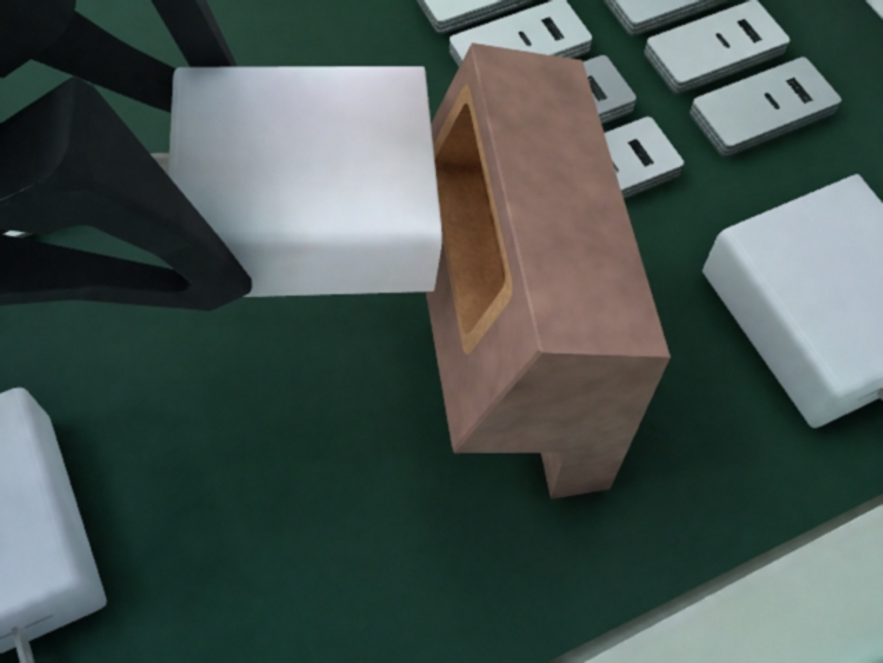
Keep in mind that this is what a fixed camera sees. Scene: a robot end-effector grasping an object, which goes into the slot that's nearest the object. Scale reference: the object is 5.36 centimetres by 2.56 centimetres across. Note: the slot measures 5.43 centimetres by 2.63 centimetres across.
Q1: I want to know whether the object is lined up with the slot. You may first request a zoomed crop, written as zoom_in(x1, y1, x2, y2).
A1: zoom_in(110, 0, 610, 500)
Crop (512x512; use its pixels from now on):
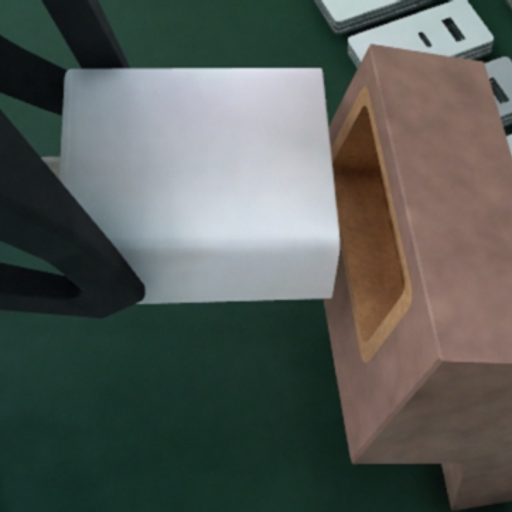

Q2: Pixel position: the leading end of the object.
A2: (326, 182)

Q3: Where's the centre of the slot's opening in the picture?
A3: (364, 222)

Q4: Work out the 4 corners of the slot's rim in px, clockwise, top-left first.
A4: (365, 100), (406, 288), (363, 347), (329, 168)

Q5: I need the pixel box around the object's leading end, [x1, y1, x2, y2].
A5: [315, 62, 340, 303]

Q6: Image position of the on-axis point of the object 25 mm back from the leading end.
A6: (224, 184)

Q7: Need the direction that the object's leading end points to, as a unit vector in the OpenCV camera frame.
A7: [0.99, -0.03, 0.12]

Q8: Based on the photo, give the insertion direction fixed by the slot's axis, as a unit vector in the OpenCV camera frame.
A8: [0.93, 0.04, 0.37]

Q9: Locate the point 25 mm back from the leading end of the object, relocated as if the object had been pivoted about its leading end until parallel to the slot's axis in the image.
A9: (227, 172)

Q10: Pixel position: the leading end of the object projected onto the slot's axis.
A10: (336, 220)

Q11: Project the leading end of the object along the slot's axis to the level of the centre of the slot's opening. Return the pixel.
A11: (354, 185)

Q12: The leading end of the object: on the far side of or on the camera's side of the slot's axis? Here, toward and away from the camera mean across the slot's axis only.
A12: far side

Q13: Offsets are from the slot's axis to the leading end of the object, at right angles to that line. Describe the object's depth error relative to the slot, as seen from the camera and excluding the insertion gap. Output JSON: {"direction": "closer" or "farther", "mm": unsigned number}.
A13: {"direction": "farther", "mm": 9}

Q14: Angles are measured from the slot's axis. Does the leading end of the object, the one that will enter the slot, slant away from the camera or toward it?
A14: toward

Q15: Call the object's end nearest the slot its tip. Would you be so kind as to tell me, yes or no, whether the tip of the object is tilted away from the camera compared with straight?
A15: No

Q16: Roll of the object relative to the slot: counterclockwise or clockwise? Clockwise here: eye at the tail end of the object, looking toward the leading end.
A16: clockwise
